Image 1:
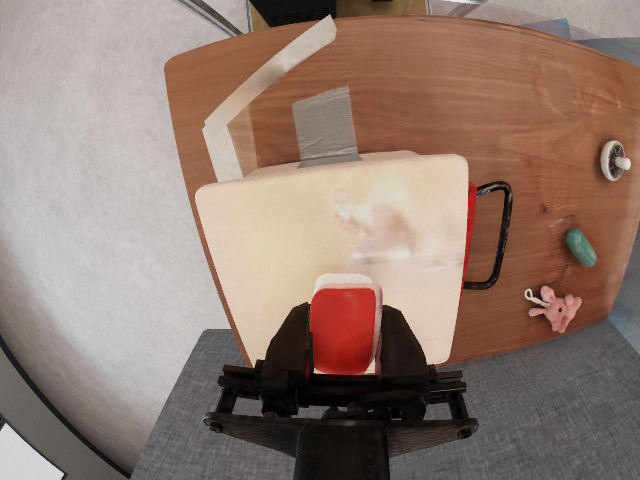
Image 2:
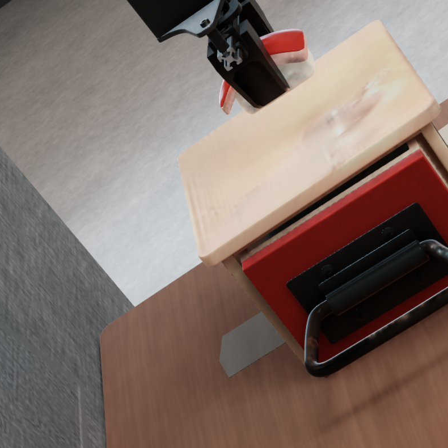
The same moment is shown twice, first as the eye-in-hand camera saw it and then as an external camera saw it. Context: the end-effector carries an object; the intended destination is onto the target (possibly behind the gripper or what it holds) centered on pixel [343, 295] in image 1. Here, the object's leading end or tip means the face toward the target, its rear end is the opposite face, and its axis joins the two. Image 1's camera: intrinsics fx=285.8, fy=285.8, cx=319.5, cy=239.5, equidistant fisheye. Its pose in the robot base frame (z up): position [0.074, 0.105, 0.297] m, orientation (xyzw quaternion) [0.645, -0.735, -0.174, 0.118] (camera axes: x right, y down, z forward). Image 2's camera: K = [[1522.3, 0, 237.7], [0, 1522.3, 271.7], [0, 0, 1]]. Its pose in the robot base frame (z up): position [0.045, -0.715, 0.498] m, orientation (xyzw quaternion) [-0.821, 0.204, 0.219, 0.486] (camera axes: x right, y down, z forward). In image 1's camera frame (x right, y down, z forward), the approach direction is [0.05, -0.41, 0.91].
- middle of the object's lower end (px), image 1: (343, 310)
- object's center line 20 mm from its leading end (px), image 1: (342, 337)
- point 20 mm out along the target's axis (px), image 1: (343, 316)
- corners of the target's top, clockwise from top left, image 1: (191, 189), (469, 155), (448, 362), (257, 378)
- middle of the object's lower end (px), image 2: (282, 87)
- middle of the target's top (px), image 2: (294, 131)
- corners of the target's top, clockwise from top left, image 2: (175, 155), (378, 16), (436, 101), (198, 260)
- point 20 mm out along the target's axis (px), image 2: (275, 105)
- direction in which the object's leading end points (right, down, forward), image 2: [0.58, 0.71, 0.40]
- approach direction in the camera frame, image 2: [0.56, 0.71, 0.43]
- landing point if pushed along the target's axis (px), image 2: (307, 122)
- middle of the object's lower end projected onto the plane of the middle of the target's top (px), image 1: (342, 282)

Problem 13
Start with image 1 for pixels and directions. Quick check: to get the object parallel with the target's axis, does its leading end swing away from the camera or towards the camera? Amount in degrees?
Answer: 1.2° away

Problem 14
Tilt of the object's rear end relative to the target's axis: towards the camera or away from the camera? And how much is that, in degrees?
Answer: 1.2° away

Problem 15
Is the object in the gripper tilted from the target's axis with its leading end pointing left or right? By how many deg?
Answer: 1.6° right

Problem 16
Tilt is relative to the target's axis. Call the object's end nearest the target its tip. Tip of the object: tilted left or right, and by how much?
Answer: Right by 1.6°

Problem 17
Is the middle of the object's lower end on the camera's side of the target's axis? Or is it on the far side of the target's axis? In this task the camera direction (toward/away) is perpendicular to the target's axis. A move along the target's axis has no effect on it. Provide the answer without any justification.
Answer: camera's side

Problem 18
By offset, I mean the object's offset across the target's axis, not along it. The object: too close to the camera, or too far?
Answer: Too close

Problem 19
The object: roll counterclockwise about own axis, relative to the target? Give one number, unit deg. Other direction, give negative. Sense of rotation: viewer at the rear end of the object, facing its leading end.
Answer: -7.3
